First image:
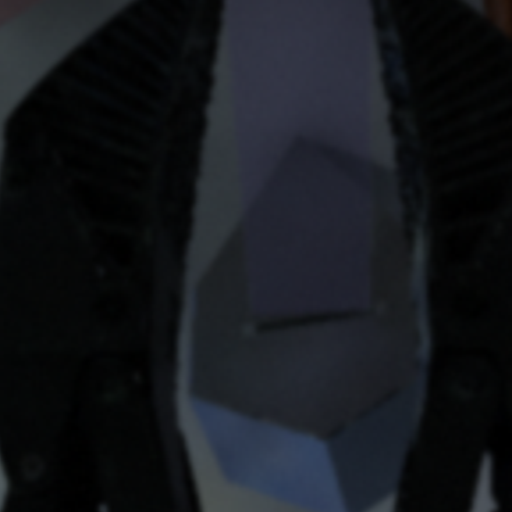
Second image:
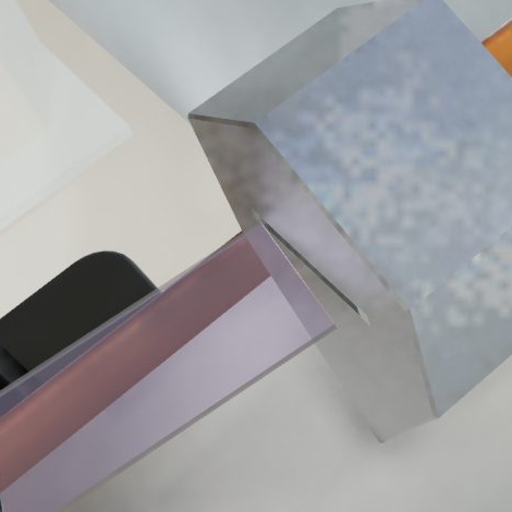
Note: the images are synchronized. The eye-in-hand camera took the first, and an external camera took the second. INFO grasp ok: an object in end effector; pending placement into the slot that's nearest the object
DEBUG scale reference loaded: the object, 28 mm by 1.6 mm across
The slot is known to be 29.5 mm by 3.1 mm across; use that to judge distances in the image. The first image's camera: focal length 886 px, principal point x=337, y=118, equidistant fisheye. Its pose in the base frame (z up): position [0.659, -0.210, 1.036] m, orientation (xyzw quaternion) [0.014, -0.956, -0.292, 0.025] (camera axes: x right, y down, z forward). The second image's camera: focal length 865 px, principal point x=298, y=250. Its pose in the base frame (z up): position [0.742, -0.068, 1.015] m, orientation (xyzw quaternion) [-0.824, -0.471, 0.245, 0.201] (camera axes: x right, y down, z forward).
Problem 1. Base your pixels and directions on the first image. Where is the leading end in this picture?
x=310, y=313
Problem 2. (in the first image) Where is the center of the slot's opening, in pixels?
x=314, y=319
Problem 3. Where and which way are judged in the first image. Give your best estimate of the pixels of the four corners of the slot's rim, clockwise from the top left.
x=254, y=324, x=373, y=304, x=375, y=313, x=254, y=333
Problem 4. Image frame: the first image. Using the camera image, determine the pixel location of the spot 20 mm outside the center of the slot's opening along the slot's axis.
x=299, y=259
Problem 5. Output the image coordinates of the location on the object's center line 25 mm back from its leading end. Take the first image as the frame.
x=307, y=230
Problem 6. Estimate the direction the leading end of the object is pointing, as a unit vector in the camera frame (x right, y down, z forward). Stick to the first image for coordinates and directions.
[0.01, 0.86, 0.50]
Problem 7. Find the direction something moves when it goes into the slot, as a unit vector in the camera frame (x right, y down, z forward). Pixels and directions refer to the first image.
[0.15, 0.82, 0.56]
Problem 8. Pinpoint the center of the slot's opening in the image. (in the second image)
x=307, y=263
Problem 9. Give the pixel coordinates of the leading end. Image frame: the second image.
x=296, y=271
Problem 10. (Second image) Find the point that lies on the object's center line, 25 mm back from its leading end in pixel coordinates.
x=178, y=349
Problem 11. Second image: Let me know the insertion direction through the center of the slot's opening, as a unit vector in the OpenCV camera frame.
[0.77, -0.60, 0.21]
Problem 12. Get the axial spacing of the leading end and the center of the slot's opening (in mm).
3
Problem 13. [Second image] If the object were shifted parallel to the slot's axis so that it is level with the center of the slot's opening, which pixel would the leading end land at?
x=307, y=263
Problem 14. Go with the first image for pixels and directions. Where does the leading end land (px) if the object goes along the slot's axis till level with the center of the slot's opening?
x=312, y=320
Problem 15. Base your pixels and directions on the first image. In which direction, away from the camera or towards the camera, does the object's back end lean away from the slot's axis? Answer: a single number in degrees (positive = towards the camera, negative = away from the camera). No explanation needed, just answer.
-2
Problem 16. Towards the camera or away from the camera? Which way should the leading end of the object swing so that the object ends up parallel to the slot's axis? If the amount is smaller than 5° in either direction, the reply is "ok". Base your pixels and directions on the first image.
ok
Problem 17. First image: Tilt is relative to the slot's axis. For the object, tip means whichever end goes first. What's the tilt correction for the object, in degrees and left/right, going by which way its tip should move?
9° right
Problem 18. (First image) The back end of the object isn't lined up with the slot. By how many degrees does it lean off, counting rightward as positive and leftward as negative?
+9°
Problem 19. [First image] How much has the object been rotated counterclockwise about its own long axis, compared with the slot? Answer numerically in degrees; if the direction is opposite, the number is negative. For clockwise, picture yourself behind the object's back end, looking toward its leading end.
-1
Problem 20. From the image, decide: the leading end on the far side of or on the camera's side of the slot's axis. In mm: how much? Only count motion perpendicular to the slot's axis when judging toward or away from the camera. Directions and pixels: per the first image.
0 mm
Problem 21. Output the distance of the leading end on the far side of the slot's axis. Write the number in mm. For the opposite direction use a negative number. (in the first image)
0
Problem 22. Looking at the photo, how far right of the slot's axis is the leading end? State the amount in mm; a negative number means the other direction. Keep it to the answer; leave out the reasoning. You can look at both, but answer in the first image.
0
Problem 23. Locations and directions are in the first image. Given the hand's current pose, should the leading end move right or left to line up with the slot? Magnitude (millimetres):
0 mm
